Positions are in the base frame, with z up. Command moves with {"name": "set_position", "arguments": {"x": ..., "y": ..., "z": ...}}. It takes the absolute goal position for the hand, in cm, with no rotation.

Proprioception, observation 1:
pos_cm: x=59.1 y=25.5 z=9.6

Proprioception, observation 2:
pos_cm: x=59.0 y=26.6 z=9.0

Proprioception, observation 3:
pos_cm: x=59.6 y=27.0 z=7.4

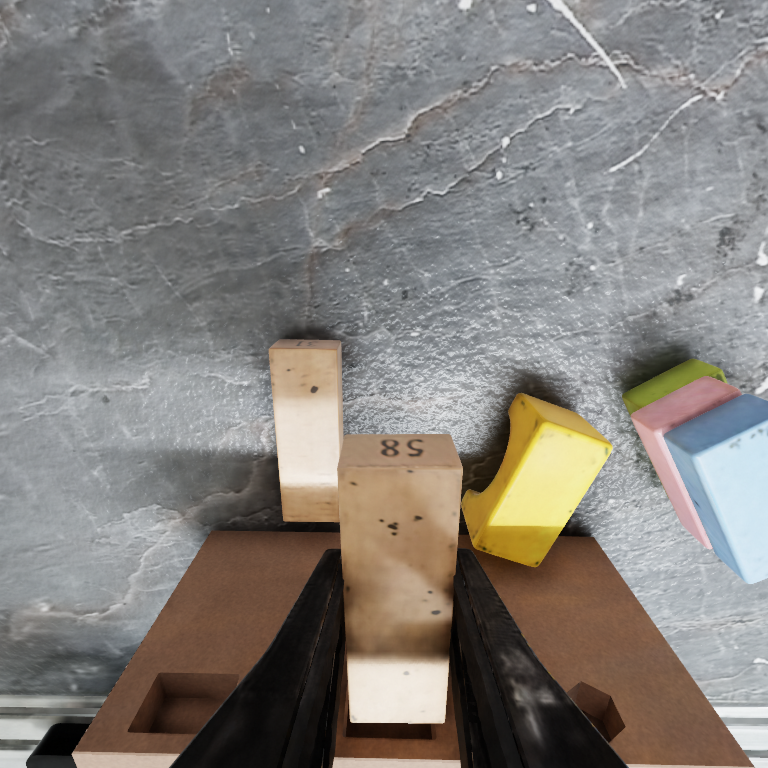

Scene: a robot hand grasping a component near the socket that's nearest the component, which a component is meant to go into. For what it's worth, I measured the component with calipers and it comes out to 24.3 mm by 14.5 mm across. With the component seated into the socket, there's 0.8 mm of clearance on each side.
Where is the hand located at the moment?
x=59.6 y=27.0 z=7.4
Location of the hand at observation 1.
x=59.1 y=25.5 z=9.6
